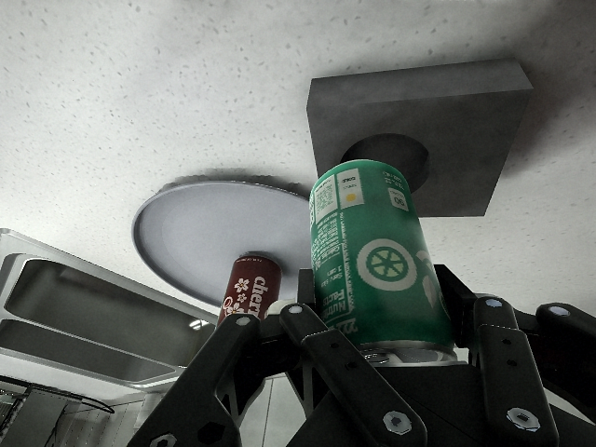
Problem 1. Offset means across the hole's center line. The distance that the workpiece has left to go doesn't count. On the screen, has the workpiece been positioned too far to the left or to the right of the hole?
It has been positioned too far to the left.
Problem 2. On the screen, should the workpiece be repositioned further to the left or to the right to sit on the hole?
It should be repositioned further to the right.
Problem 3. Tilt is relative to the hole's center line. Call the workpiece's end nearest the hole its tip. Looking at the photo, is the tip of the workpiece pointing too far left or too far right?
It's pointing too far left.
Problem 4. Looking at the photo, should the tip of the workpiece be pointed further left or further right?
It should be pointed further right.
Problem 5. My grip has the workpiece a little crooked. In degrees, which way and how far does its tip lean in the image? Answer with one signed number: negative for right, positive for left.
7.2°
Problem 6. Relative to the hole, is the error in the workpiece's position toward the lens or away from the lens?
Toward the lens
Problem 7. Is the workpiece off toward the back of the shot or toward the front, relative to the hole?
Toward the front
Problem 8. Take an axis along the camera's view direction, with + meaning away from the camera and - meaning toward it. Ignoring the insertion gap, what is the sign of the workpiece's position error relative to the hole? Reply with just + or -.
-
